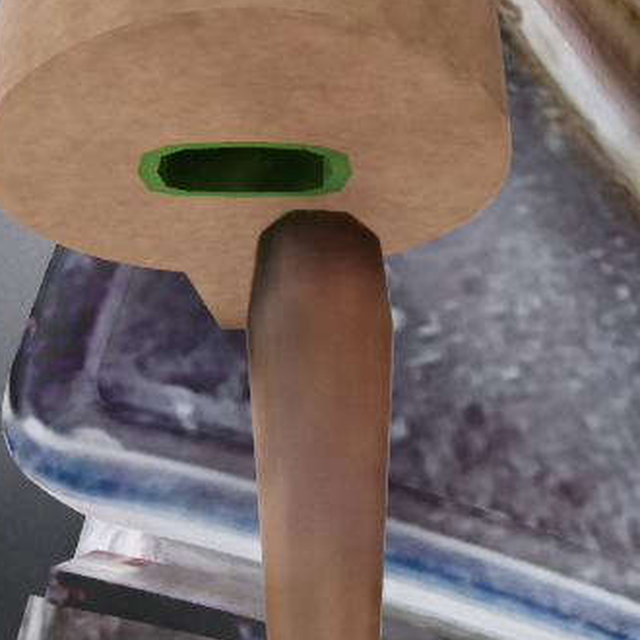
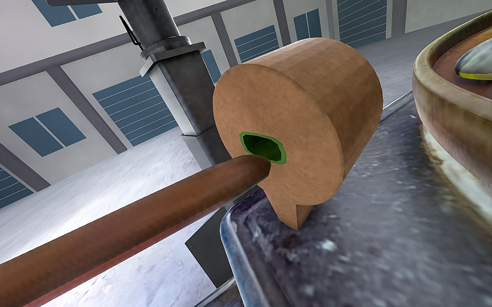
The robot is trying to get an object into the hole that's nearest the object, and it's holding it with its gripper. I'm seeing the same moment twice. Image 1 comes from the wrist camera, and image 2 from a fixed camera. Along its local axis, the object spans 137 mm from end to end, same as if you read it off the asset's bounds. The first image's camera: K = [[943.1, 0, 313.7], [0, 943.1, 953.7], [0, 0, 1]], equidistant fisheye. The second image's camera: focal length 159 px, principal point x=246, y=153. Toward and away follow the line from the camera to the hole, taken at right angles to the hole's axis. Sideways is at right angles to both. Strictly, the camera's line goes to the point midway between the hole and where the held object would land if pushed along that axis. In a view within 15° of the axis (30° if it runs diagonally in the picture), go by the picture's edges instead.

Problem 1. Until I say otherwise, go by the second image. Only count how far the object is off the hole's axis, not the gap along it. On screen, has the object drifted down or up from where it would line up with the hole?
Down
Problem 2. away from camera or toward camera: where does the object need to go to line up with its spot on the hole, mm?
away from camera, 9 mm
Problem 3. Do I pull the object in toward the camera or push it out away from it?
Push it out away from the camera, 9 mm.
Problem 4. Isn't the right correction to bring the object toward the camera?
No
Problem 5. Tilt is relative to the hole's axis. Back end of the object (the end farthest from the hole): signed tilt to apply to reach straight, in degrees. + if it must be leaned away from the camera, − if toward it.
8°
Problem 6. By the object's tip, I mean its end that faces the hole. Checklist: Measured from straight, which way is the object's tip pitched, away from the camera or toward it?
The tip is pitched 8° away from the camera.
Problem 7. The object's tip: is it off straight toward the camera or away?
Away, by 8°.
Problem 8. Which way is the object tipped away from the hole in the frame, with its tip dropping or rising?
dropping
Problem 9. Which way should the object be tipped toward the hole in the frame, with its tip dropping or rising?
rising
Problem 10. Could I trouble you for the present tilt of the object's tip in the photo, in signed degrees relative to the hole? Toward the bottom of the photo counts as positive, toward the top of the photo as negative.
+12°
